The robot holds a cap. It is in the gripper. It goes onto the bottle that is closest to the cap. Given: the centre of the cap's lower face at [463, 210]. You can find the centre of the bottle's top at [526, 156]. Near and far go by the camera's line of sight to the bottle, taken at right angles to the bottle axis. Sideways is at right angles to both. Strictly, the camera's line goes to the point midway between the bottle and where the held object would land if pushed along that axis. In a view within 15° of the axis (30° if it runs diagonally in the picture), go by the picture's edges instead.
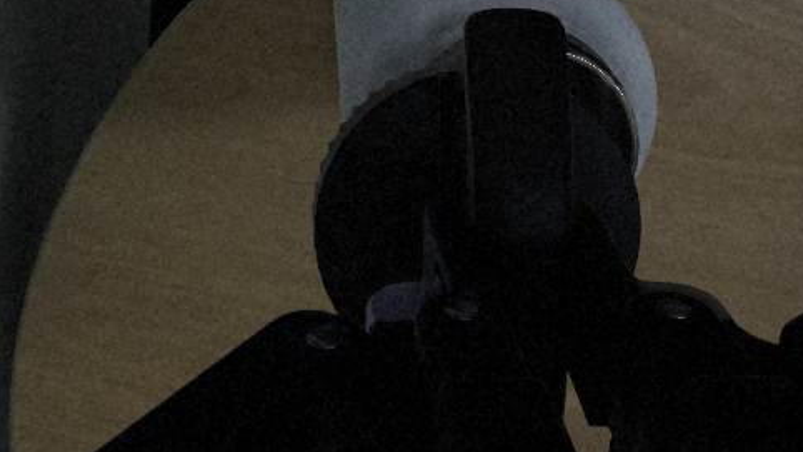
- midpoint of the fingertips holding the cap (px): [504, 249]
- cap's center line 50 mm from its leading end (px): [505, 272]
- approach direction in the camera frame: [-0.02, -0.29, 0.96]
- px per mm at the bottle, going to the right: 4.0
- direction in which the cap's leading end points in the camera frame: [-0.03, -0.11, 0.99]
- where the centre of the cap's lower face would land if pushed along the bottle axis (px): [450, 173]

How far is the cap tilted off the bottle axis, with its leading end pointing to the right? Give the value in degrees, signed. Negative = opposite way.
-4.7

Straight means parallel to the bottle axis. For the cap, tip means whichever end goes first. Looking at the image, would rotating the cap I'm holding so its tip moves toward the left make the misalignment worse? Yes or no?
Yes

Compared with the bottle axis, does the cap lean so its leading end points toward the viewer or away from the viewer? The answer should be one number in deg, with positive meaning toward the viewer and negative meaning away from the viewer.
-9.5

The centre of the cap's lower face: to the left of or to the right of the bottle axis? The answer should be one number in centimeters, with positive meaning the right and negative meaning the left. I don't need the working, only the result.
-1.88

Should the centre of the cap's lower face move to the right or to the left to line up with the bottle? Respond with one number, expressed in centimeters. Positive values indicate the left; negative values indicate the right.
-1.88
